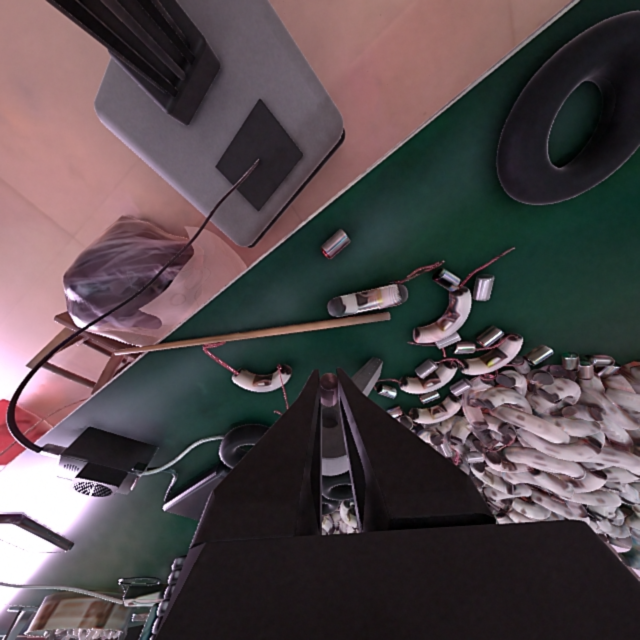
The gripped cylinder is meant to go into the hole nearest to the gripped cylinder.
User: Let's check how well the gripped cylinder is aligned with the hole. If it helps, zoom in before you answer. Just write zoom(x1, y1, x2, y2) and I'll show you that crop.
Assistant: zoom(270, 310, 390, 430)
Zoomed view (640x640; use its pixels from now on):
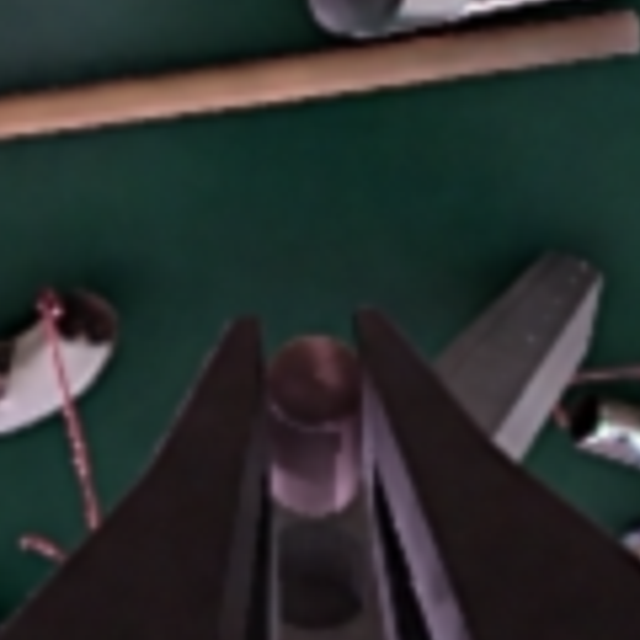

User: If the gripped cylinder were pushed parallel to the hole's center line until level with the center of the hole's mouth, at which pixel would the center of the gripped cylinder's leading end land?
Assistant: (307, 609)

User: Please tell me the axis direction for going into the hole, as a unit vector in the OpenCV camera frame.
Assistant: [0.00, 0.87, 0.49]

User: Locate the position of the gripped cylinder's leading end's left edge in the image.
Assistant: (265, 467)

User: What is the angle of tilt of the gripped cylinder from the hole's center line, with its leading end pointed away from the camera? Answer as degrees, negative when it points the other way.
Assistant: 10

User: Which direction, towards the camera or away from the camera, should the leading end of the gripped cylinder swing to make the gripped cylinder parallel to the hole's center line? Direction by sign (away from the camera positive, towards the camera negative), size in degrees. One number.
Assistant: -10

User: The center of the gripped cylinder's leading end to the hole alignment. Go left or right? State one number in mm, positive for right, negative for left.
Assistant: 1

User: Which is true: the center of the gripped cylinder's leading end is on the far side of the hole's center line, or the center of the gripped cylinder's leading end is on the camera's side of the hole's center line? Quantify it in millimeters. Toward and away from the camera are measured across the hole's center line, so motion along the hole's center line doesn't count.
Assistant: camera's side, 5 mm

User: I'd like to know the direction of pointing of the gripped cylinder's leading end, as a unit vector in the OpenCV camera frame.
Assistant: [0.00, 0.77, 0.64]

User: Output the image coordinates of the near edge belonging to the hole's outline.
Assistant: (311, 631)

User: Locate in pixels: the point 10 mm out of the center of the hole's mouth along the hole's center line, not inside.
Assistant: (315, 523)

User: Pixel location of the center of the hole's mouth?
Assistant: (313, 573)

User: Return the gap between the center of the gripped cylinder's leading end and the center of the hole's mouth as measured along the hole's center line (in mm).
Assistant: 26 mm

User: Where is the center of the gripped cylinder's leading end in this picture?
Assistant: (312, 470)
